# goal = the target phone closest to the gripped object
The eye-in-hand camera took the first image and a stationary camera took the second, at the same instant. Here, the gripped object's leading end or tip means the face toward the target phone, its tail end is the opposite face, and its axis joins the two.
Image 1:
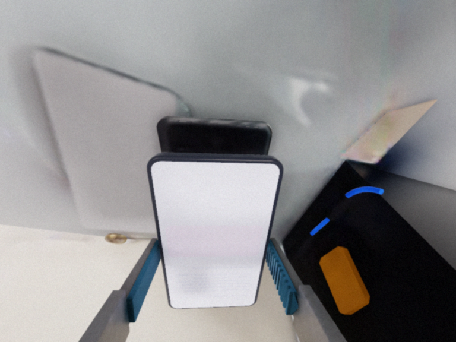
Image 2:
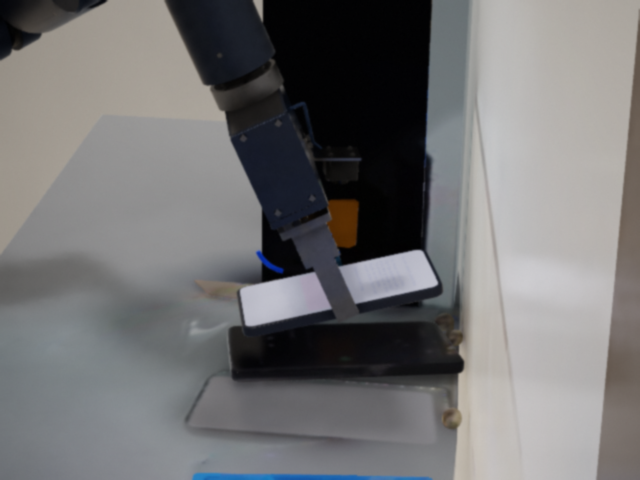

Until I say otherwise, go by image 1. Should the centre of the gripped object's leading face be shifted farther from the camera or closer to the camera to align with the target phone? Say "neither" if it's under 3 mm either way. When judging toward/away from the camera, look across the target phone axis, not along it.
Farther
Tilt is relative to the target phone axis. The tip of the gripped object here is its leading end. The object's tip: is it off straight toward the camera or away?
Away, by 11.6°.
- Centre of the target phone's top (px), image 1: [215, 208]
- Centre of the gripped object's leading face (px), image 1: [214, 243]
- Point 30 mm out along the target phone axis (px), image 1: [214, 235]
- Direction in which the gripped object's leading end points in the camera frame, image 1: [-0.06, -0.44, 0.90]
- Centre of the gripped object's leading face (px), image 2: [338, 296]
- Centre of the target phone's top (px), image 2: [342, 343]
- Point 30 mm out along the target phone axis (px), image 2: [343, 308]
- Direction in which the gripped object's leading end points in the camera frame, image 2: [0.18, 0.91, 0.37]
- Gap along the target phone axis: 39.7 mm
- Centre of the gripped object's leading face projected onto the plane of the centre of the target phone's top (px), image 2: [337, 343]
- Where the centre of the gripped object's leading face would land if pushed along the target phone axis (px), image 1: [215, 205]
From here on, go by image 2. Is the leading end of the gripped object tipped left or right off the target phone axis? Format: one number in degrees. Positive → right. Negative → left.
+11.5
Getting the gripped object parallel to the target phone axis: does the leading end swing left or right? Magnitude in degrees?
11.5 degrees left
